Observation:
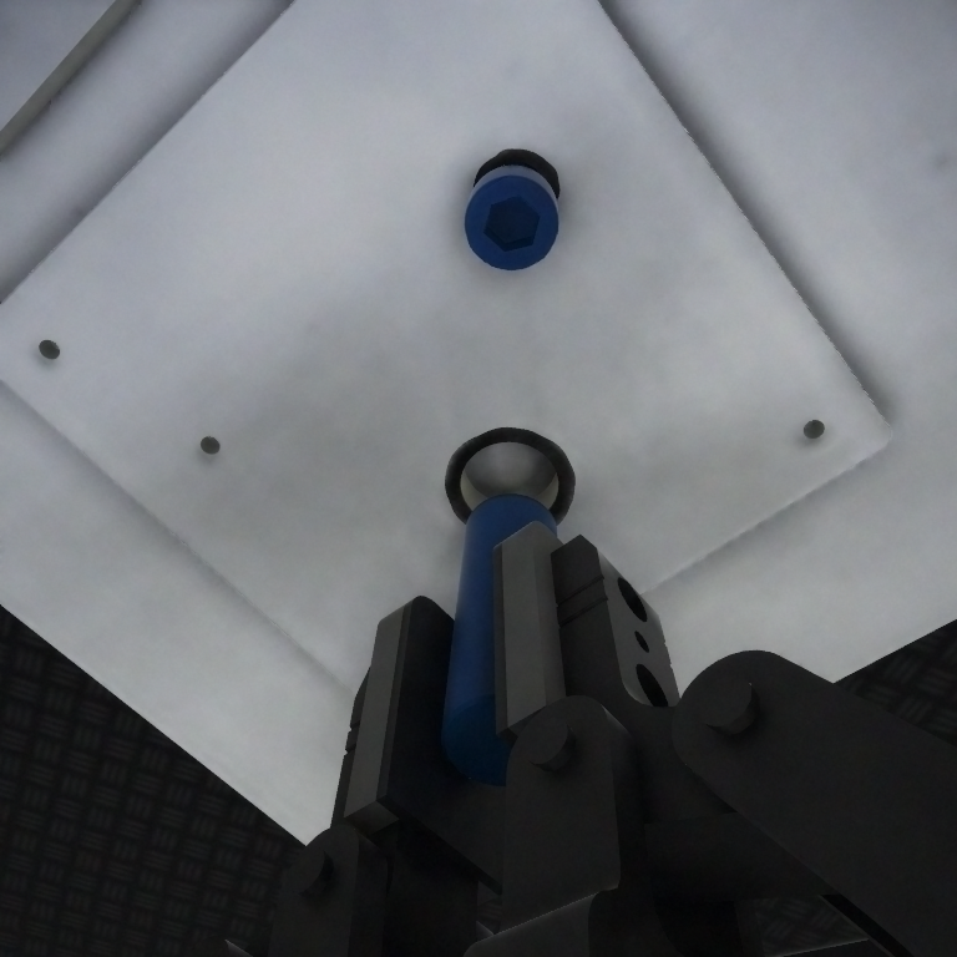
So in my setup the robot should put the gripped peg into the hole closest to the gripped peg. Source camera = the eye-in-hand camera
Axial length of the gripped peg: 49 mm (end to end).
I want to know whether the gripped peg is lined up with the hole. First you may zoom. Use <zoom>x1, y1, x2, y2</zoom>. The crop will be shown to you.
<zoom>360, 350, 620, 610</zoom>
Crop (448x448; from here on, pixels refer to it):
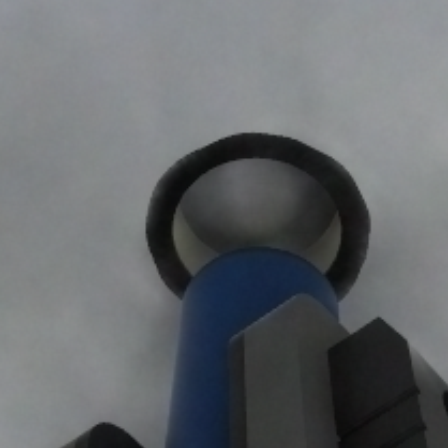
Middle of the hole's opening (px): (256, 234)
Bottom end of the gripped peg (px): (260, 312)
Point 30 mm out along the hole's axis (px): (249, 406)
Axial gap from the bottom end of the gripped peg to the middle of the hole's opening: 7 mm
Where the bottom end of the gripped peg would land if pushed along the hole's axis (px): (261, 276)
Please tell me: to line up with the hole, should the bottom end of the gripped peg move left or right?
Left
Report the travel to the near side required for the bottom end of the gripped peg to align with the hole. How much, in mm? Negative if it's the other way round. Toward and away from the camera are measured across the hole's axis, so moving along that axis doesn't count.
5
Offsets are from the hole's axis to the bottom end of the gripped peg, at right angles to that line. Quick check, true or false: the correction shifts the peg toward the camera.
True
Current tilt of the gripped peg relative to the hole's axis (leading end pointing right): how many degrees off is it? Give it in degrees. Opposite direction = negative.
0
